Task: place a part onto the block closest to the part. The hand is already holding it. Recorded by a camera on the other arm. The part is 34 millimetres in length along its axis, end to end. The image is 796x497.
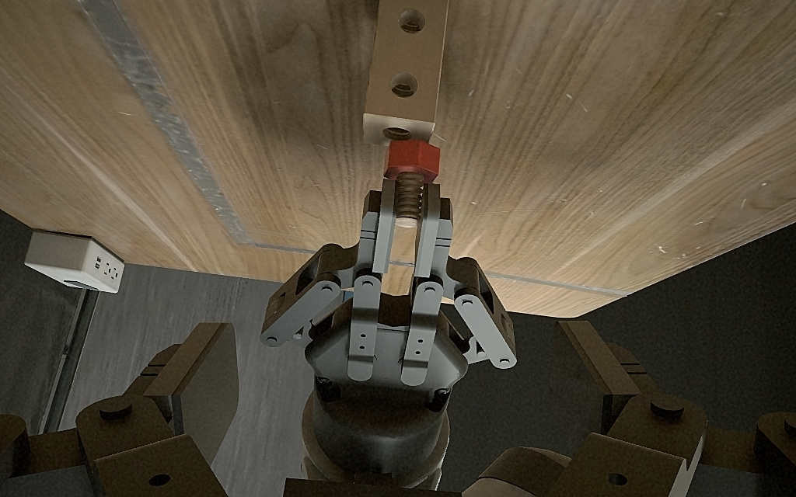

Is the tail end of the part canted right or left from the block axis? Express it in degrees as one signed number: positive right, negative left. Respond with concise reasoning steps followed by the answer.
Leading end at (412, 149)
30 mm back along its center line: (407, 215)
If it were straight, that would be at (405, 214)
The difference has a component of 1.9 px right
At about 2.35 px/mm, that's 1.9 / 2.35 = 0.8 mm
Its tail end leans asin(0.8 / 30) = 2° that way, so its leading end points left
=> 2
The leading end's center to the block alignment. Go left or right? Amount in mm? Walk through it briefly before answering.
Leading end at (412, 149), block at (396, 134)
Gap along the axis ≈ 4.2 mm
Pushed straight on, it lands at (413, 140)
Its miss has a component of 17.5 px right
Scale that way ≈ 2.3 px/mm
Offset = 17.5 / 2.3 = 7.6 mm
=> left, 7.6 mm
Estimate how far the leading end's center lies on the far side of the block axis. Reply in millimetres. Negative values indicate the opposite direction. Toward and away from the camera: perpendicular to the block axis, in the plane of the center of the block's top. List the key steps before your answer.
Leading end at (412, 149), block at (396, 134)
Gap along the axis ≈ 4.2 mm
Pushed straight on, it lands at (413, 140)
Its miss has a component of 4.6 px to the far side
Scale that way ≈ 0.94 px/mm
Offset = 4.6 / 0.94 = 4.9 mm
=> 4.9
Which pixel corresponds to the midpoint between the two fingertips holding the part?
(409, 207)
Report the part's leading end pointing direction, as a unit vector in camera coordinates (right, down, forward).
[0.09, -0.97, 0.24]
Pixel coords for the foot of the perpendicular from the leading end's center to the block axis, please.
(395, 143)
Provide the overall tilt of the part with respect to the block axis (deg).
2°
